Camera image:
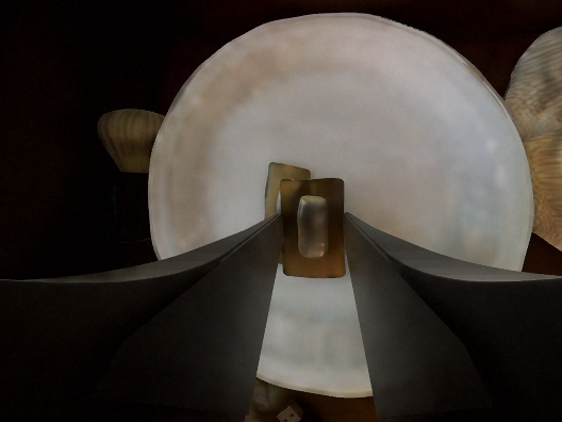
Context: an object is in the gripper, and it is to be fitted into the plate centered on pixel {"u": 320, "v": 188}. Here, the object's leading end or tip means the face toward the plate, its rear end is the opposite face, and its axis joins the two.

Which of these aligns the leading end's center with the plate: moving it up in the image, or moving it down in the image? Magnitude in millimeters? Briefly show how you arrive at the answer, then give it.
Leading end at (311, 229), plate at (320, 188)
Gap along the axis ≈ 22.1 mm
Pushed straight in, it lands at (315, 223)
Its miss has a component of 35.2 px down in the image
Scale that way ≈ 1.52 px/mm
Offset = 35.2 / 1.52 = 23.2 mm
So: Up, 23.2 mm
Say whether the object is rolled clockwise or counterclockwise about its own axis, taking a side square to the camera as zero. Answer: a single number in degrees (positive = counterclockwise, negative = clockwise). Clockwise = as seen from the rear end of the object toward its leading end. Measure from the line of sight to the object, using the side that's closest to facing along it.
6
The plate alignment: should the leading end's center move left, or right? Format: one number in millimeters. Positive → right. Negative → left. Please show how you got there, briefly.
Leading end at (311, 229), plate at (320, 188)
Gap along the axis ≈ 22.1 mm
Pushed straight in, it lands at (315, 223)
Its miss has a component of 5.3 px left
Scale that way ≈ 1.49 px/mm
Offset = 5.3 / 1.49 = 3.6 mm
So: 3.6
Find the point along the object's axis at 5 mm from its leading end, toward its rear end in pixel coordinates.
(311, 233)
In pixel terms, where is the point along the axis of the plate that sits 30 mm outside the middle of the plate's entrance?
(317, 187)
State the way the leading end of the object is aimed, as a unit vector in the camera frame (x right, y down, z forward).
[0.04, -0.17, 0.98]
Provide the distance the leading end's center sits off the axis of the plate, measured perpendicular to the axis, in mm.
23.5 mm
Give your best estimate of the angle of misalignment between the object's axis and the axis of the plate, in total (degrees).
18 deg
